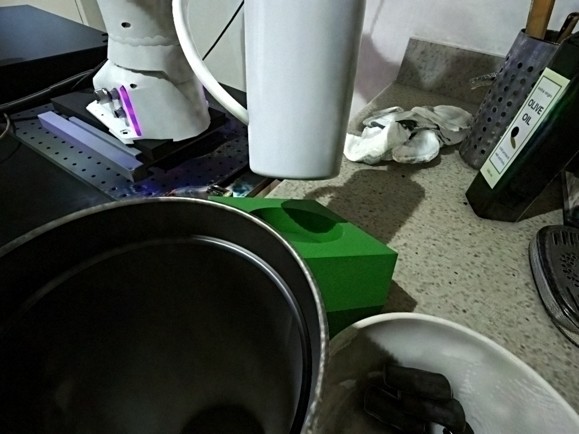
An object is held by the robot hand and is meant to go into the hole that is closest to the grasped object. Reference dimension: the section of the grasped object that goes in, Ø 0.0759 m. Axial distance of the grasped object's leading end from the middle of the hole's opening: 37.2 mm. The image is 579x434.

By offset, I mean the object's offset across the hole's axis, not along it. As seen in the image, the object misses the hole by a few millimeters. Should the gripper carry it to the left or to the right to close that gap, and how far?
To the right, 6 mm
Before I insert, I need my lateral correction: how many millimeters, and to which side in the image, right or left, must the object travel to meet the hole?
6 mm, right
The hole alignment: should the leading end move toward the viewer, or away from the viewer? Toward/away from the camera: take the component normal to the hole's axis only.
Toward
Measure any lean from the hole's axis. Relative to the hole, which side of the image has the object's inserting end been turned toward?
Right
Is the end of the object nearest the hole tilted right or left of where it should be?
right
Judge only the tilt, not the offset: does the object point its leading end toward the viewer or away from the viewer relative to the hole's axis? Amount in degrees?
Toward, 0.6°
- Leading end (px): (294, 173)
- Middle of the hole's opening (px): (295, 222)
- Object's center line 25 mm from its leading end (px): (296, 141)
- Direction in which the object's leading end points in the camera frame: [-0.06, 0.96, 0.29]
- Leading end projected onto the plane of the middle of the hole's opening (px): (288, 217)
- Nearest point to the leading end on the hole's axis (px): (301, 176)
